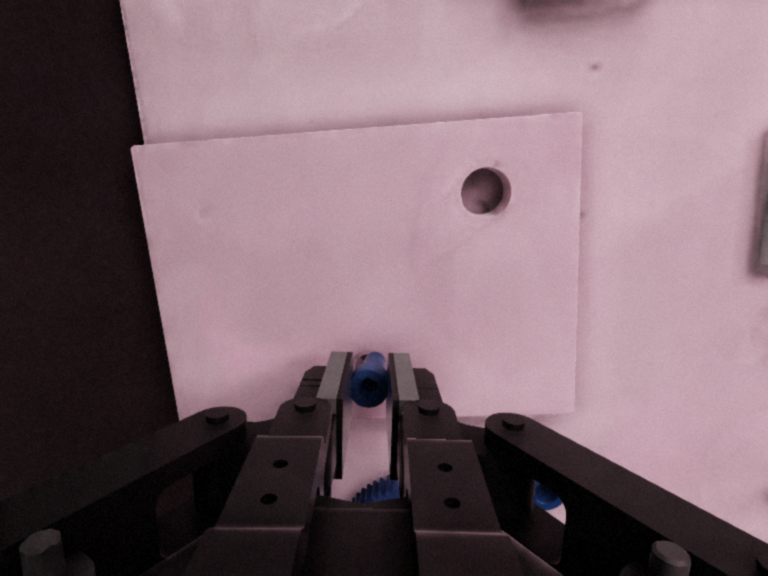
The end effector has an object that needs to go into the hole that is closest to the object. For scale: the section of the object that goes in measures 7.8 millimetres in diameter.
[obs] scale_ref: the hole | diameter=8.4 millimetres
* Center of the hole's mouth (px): (367, 365)
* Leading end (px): (375, 361)
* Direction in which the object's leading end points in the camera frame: [0.06, -0.16, 0.98]
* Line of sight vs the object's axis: 18.7°
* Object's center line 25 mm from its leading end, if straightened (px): (368, 392)
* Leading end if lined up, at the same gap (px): (366, 367)
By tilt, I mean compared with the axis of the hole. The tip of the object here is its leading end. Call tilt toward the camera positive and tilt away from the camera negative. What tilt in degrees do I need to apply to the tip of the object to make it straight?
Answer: +4.2°
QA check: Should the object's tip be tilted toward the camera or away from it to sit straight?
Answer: The tip should be tilted 4.2° toward the camera.
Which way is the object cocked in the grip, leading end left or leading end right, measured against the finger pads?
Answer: Right
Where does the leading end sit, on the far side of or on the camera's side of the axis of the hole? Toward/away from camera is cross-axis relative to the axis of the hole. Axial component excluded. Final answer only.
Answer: Camera's side
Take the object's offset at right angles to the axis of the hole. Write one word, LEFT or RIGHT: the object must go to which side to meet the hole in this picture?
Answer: LEFT
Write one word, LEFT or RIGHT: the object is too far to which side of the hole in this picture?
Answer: RIGHT
